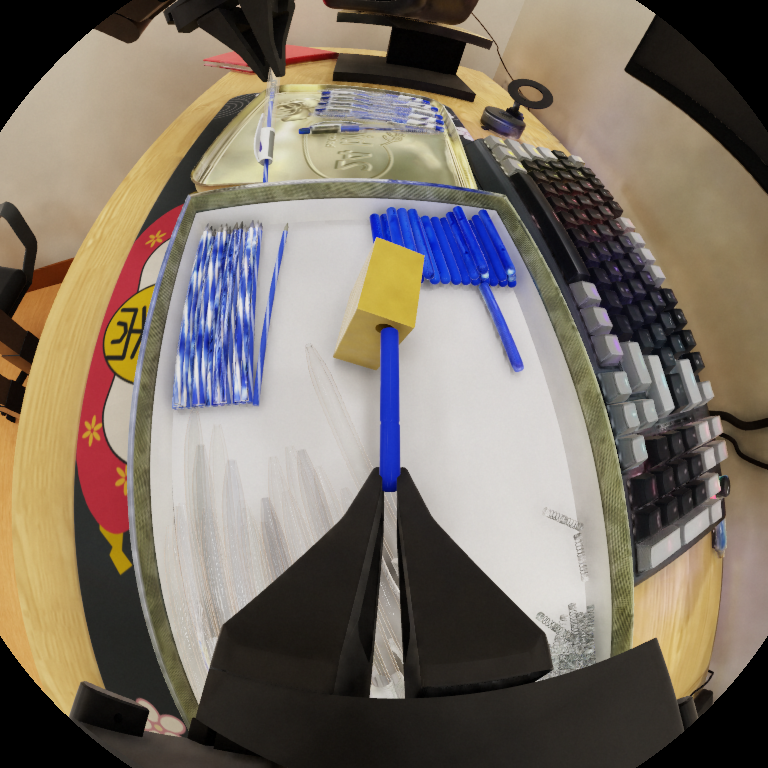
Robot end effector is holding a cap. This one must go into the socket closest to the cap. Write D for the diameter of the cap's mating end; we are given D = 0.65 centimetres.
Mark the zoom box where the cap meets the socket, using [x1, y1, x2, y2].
[320, 290, 440, 410]
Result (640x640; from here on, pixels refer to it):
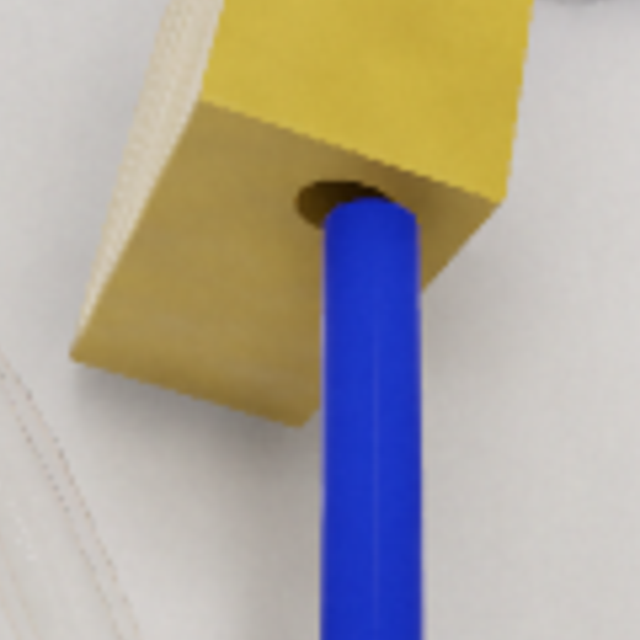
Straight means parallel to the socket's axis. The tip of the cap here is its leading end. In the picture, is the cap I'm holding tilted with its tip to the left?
Yes
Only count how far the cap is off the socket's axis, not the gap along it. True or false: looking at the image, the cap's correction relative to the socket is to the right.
False
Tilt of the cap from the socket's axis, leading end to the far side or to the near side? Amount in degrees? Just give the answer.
Near side, 2°
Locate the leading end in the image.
[370, 221]
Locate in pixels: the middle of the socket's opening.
[347, 210]
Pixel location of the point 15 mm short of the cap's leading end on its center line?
[371, 424]
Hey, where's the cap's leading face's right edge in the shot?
[418, 223]
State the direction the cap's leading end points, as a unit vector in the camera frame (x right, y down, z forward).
[0.00, -0.94, 0.34]
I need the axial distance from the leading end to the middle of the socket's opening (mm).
1 mm
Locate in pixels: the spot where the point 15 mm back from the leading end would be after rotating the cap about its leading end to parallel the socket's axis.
[334, 417]
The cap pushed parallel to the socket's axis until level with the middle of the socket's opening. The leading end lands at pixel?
[372, 214]
